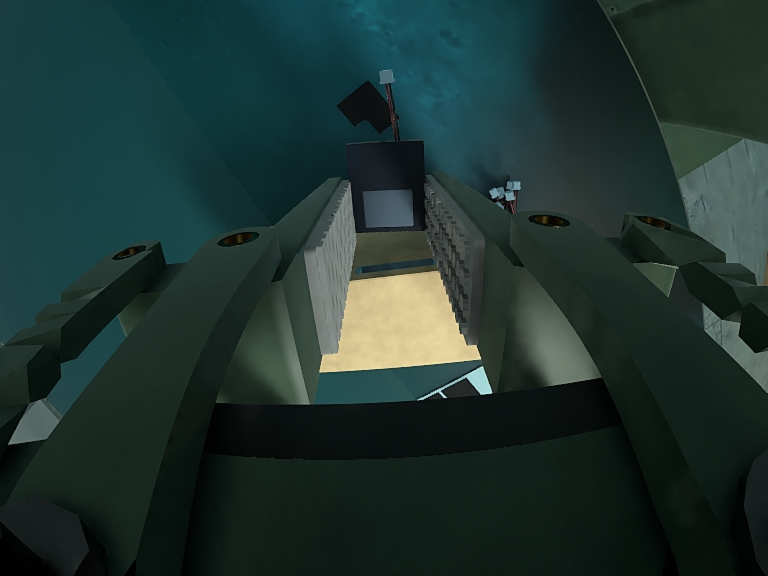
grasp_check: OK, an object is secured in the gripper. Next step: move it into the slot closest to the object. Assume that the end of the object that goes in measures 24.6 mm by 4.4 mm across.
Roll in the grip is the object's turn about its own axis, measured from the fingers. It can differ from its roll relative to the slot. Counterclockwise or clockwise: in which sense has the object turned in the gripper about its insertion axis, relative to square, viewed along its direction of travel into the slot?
Clockwise

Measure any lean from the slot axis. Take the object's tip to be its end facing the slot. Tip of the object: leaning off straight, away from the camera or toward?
Away

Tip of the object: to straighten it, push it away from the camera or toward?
Toward

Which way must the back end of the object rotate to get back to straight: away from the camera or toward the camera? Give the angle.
Away from the camera, 4°

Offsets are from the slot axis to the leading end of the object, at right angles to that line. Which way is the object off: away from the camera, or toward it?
away

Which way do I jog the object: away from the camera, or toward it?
toward

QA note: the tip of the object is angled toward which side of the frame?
Left

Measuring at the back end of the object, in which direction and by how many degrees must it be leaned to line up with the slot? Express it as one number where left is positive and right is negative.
+6°

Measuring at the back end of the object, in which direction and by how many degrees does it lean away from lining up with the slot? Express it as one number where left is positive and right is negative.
-6°
